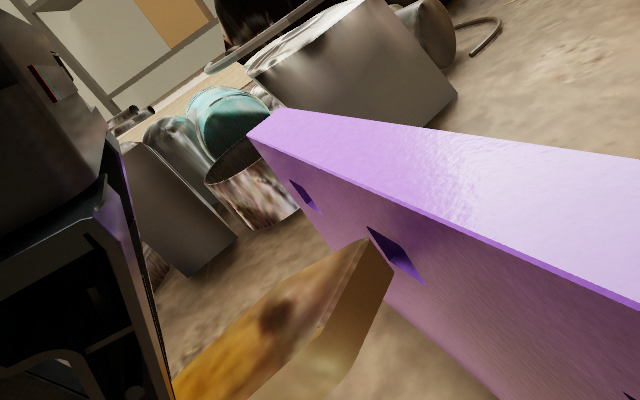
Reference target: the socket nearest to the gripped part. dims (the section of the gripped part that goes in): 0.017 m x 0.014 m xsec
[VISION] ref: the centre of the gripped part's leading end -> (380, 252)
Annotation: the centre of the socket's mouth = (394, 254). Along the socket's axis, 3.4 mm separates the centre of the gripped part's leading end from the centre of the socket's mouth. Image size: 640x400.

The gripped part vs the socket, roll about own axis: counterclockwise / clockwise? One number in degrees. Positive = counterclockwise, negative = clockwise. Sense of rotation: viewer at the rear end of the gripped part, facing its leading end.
1

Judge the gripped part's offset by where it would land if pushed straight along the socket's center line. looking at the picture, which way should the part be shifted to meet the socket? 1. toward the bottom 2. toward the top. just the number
1

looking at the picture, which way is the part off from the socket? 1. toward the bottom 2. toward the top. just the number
2

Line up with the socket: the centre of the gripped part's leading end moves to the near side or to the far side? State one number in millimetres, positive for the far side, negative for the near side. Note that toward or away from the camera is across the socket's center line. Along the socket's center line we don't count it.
4.4

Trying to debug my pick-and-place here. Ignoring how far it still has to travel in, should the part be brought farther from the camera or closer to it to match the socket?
Farther

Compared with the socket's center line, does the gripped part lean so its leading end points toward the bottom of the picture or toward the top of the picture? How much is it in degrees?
2° up

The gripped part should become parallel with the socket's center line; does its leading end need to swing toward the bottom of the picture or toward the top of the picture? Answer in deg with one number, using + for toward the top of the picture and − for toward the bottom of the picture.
-2

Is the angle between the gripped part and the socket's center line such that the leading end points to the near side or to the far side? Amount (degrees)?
1° to the near side

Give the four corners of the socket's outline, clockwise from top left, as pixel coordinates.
(364, 224), (401, 246), (427, 287), (389, 261)

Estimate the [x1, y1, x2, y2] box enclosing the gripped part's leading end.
[364, 233, 397, 272]

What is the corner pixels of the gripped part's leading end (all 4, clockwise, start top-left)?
(364, 233), (371, 237), (397, 272), (390, 267)

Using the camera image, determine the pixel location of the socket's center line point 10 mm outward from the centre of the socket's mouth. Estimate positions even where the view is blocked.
(367, 279)

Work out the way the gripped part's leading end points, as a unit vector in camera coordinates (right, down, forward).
[0.73, -0.66, 0.15]

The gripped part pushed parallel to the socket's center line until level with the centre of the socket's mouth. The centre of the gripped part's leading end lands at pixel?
(390, 244)

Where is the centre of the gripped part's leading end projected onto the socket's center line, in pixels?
(385, 262)
